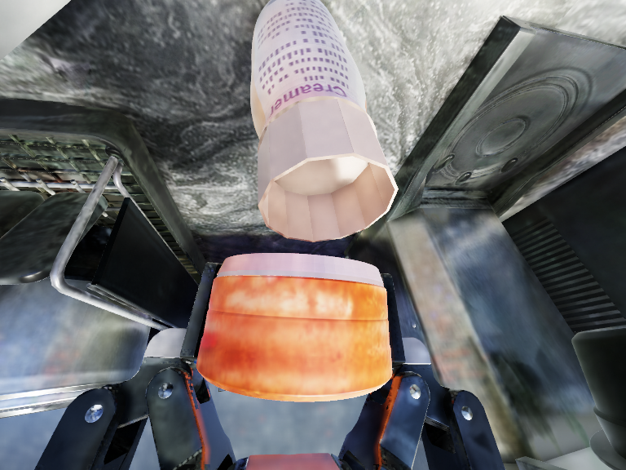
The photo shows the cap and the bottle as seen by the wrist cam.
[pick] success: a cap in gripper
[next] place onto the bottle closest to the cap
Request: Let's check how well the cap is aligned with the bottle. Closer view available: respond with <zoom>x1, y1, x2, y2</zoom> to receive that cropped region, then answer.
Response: <zoom>120, 60, 460, 400</zoom>
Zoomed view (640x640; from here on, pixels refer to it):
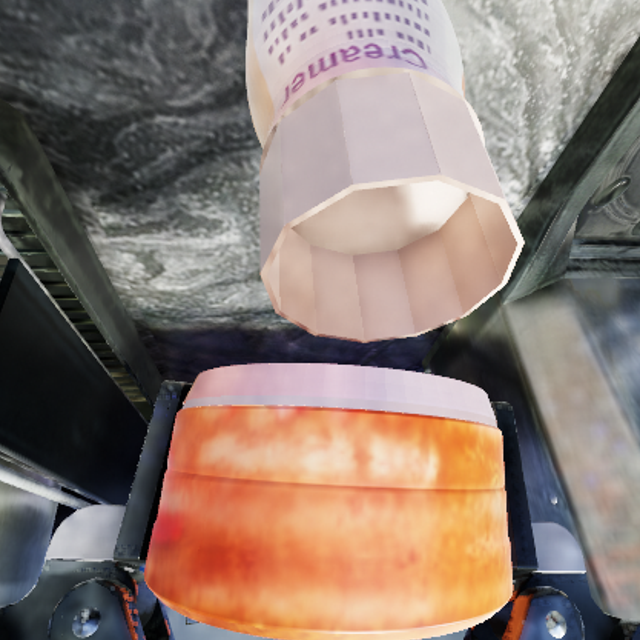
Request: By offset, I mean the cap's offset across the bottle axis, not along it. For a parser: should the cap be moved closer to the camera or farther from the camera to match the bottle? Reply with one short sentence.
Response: It should be moved closer to the camera.
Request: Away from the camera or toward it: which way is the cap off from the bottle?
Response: away
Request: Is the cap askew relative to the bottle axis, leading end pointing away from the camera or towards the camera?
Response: towards
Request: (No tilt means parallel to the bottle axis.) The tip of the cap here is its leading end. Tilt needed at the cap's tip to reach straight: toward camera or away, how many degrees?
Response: Away, 13°
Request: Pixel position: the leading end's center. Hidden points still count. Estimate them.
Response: (343, 393)
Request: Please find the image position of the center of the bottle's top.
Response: (392, 279)
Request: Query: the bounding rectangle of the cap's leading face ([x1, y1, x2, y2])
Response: [195, 362, 489, 410]
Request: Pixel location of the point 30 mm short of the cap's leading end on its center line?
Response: (334, 532)
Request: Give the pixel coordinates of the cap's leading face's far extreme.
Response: (358, 409)
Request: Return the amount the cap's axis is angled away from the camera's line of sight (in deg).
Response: 82 degrees
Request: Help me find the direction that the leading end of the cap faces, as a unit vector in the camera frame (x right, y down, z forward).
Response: [0.05, -0.96, 0.29]
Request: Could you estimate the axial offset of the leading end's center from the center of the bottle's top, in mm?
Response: 25.8 mm
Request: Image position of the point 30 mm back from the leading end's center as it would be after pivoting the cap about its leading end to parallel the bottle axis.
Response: (358, 532)
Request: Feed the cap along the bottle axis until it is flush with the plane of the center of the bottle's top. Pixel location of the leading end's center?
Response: (333, 303)
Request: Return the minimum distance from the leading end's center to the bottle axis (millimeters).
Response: 17.4 mm
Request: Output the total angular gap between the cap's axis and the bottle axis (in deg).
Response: 17 degrees
